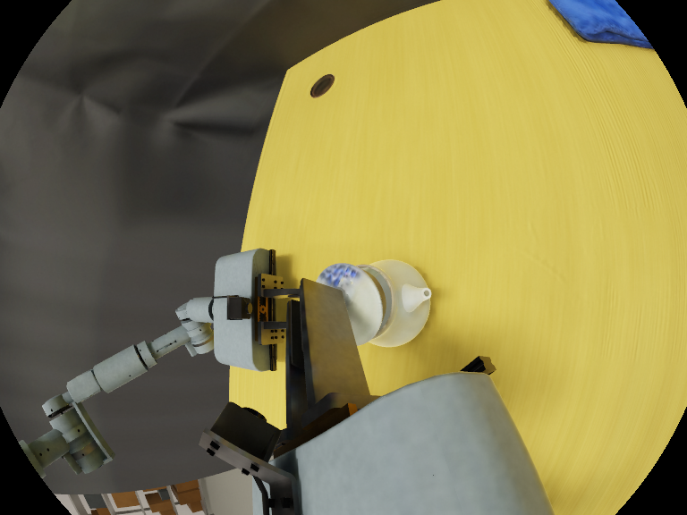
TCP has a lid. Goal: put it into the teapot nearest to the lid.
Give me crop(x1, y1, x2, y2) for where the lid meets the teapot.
crop(320, 240, 440, 360)
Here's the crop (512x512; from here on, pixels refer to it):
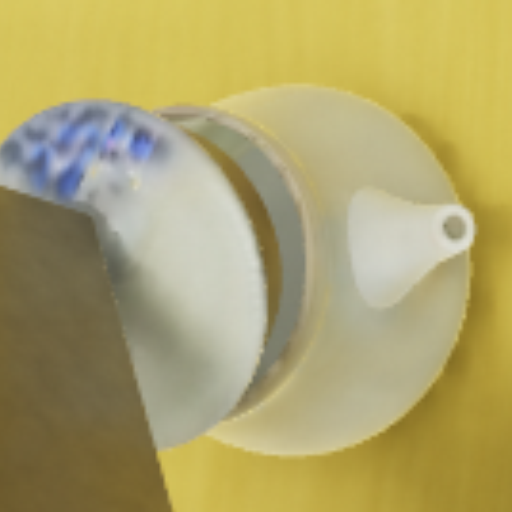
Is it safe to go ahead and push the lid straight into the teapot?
Not yet. Tilt the lid's back end 14° up in the image, pivoting on its leading end. Move the lid 3 mm away from the camera. Then push it straight in.
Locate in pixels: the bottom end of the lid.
(155, 261)
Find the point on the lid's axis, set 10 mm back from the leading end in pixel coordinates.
(123, 273)
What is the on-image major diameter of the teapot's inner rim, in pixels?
302 px
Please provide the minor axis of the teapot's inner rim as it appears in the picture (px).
253 px
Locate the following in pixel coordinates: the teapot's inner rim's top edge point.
(173, 114)
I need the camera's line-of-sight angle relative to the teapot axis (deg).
33°
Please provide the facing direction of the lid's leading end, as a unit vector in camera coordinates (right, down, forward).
[0.60, -0.08, 0.80]
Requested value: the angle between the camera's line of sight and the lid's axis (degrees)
36°
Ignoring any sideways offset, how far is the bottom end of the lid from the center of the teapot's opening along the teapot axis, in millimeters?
7 mm
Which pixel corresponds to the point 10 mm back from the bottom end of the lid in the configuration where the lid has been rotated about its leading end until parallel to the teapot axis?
(123, 259)
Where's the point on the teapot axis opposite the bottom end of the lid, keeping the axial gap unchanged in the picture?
(143, 265)
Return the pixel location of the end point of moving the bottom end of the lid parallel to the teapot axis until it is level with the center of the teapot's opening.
(177, 262)
